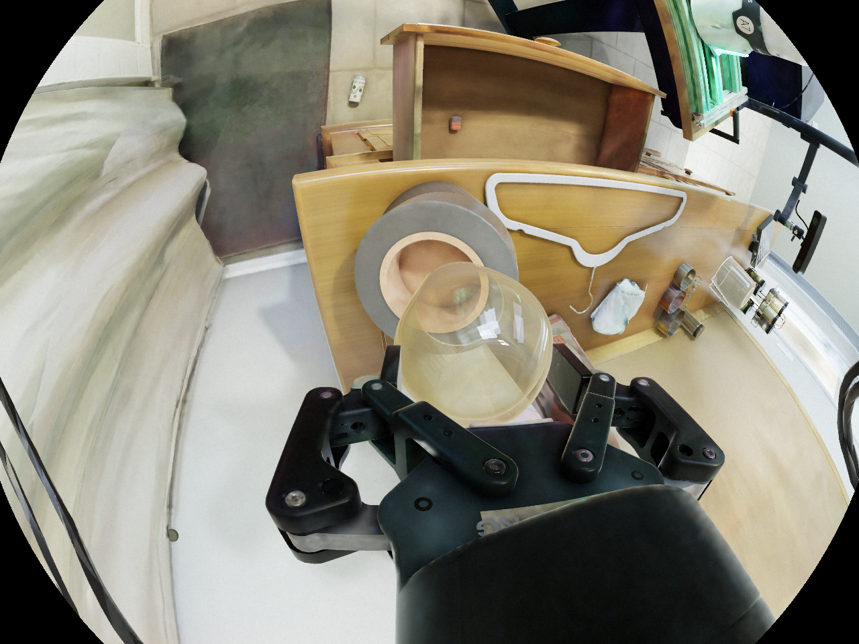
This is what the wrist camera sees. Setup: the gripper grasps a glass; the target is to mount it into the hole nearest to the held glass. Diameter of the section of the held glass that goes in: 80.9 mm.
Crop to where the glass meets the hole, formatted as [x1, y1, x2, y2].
[320, 180, 610, 470]
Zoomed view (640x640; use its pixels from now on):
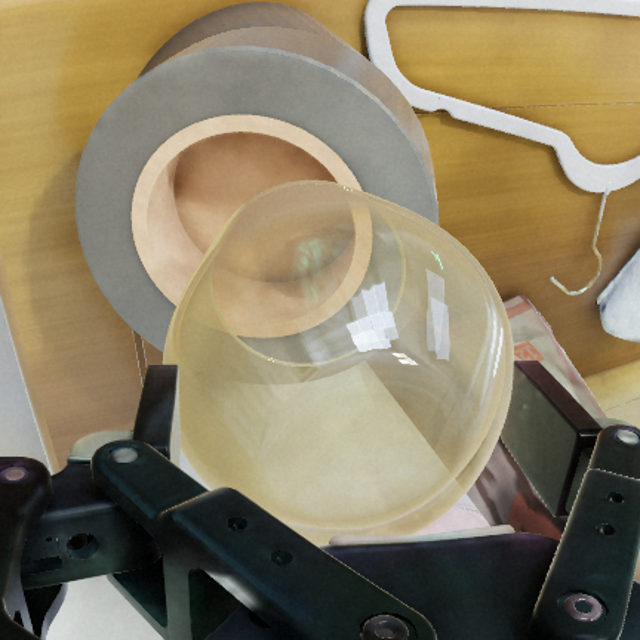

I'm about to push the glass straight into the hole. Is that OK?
Not yet. Tilt the glass's tail end 10.7 deg left and 12.3 deg to the far side, pivoting on its leading end. Shift the glass 26.3 mm left and 10.7 mm to the far side. Then slide it straight in.
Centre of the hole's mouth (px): (248, 234)
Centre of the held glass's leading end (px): (308, 277)
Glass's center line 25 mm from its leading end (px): (318, 305)
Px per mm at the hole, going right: 2.5
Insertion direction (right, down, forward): [0.21, -0.52, 0.83]
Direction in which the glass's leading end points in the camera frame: [-0.03, -0.40, 0.92]
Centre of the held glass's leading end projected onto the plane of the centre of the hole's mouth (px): (319, 235)
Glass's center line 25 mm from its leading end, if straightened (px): (298, 314)
